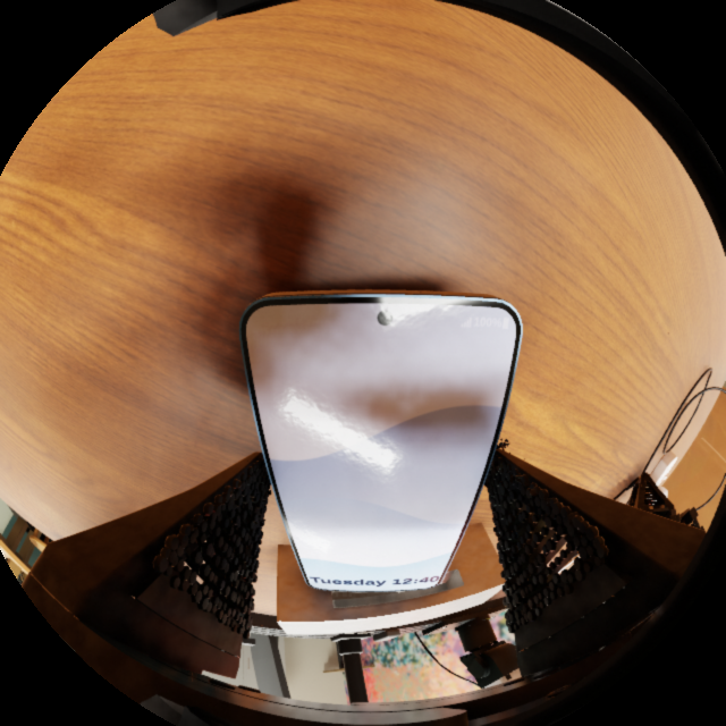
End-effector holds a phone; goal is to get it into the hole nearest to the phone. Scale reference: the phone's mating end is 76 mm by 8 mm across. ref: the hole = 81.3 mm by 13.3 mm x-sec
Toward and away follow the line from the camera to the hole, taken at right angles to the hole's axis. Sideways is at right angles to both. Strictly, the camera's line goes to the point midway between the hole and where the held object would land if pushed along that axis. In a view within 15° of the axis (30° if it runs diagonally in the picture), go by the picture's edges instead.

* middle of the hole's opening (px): [400, 590]
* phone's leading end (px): [373, 586]
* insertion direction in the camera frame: [-0.09, 0.90, 0.43]
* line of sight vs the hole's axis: 22°
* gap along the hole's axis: 4 mm
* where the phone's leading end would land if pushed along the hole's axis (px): [372, 588]
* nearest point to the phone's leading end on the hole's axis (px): [402, 588]
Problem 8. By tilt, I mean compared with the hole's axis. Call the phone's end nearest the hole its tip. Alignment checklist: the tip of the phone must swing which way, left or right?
left
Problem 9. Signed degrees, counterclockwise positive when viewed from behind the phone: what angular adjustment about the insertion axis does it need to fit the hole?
+10
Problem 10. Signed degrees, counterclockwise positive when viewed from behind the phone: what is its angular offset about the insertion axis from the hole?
-10
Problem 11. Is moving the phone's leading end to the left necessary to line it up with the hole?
no
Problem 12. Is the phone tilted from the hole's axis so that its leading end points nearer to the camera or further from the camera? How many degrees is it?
nearer, 1°
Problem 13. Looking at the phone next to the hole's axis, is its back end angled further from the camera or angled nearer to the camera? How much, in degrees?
further, 1°
